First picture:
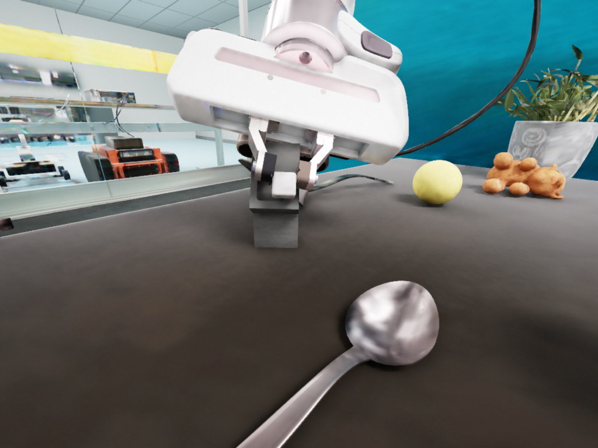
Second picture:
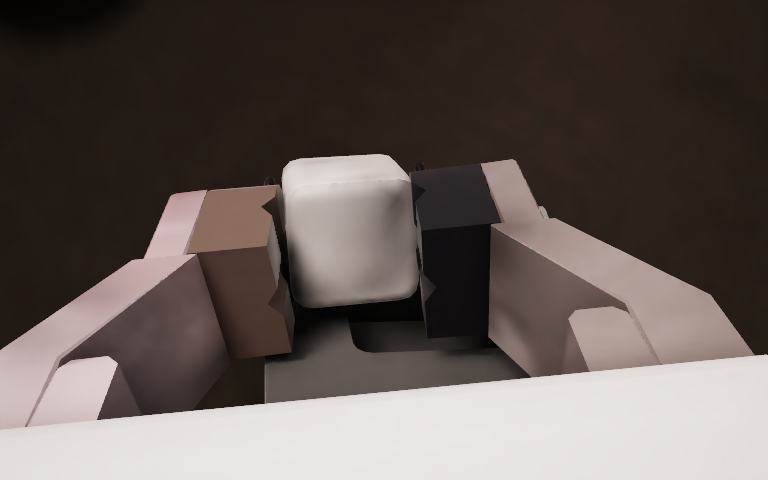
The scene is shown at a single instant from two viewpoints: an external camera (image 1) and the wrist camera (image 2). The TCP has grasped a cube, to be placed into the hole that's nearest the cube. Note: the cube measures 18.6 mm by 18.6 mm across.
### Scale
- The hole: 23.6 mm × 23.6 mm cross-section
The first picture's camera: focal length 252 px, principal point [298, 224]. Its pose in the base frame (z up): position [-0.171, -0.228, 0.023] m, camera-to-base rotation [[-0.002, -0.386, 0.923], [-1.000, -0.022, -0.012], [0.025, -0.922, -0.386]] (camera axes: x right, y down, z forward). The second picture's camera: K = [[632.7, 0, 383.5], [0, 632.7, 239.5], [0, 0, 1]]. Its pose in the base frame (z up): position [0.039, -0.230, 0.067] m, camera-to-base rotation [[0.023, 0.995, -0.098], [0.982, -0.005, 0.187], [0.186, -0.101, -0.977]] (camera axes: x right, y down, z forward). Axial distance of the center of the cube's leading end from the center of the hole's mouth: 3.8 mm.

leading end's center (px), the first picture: [283, 187]
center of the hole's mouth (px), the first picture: [270, 187]
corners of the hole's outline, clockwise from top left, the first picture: [257, 173], [285, 174], [284, 200], [256, 200]
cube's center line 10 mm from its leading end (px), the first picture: [283, 185]
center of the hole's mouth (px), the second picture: [418, 306]
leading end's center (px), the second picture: [350, 283]
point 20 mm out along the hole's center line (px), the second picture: [432, 190]
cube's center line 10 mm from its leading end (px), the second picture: [347, 222]
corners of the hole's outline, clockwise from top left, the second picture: [337, 272], [468, 270], [514, 347], [355, 353]
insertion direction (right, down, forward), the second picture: [-0.08, 0.90, 0.43]
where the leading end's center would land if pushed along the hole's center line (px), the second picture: [349, 303]
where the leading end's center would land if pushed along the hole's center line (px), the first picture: [283, 189]
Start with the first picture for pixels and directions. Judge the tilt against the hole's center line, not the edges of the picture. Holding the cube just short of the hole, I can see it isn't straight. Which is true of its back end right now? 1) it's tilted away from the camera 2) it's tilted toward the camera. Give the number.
2
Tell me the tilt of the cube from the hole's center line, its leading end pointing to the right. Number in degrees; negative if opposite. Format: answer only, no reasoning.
-3
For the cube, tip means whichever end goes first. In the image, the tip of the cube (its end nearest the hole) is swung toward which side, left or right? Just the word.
left
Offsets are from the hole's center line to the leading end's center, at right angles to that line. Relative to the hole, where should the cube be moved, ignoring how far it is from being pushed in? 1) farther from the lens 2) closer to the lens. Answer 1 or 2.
1
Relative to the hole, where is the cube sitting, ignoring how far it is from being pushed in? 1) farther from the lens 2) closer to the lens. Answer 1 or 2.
2
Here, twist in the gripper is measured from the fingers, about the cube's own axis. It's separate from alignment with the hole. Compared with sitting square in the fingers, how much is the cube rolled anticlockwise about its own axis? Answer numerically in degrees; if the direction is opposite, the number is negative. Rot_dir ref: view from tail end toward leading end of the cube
8
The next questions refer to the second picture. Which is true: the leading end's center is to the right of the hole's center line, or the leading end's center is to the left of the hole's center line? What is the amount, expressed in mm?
11.1 mm left
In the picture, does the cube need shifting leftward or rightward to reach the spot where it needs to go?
It needs shifting rightward.
